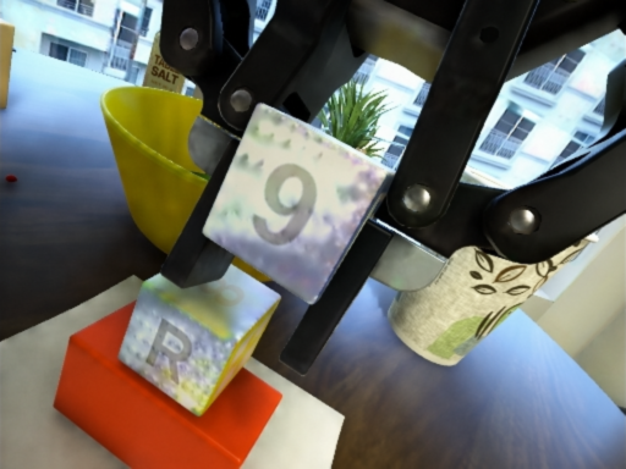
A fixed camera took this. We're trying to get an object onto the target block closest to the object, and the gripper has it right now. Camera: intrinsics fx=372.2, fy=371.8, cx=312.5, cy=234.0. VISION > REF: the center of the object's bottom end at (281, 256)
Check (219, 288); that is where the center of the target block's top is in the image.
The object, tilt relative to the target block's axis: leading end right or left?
Left

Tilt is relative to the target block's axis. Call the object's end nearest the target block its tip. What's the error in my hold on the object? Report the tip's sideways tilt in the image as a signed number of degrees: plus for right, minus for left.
-2°

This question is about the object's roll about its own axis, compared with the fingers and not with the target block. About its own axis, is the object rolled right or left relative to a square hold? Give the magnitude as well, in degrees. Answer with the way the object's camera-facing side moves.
1° left

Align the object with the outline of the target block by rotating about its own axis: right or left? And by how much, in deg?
3° right

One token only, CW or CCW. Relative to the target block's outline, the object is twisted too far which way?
CW

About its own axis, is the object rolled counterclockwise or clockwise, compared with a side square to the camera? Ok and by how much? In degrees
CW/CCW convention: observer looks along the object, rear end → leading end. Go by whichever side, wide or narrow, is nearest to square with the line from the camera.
15° clockwise

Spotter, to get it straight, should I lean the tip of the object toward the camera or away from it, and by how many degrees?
Away from the camera, 6°

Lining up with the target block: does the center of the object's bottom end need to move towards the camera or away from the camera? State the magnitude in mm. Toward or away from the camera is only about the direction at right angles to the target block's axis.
7.5 mm away

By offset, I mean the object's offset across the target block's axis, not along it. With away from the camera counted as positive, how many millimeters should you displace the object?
7.5 mm
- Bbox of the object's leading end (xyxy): [198, 220, 345, 308]
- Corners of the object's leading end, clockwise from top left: (198, 233), (259, 220), (345, 274), (311, 308)
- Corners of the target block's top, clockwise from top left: (140, 280), (207, 246), (283, 294), (236, 344)
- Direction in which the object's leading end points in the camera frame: [-0.45, 0.85, 0.27]
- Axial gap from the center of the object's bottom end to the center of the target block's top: 21.1 mm
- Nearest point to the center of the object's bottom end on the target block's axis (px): (246, 226)
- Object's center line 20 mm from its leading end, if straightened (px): (315, 185)
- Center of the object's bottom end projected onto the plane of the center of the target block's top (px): (250, 319)
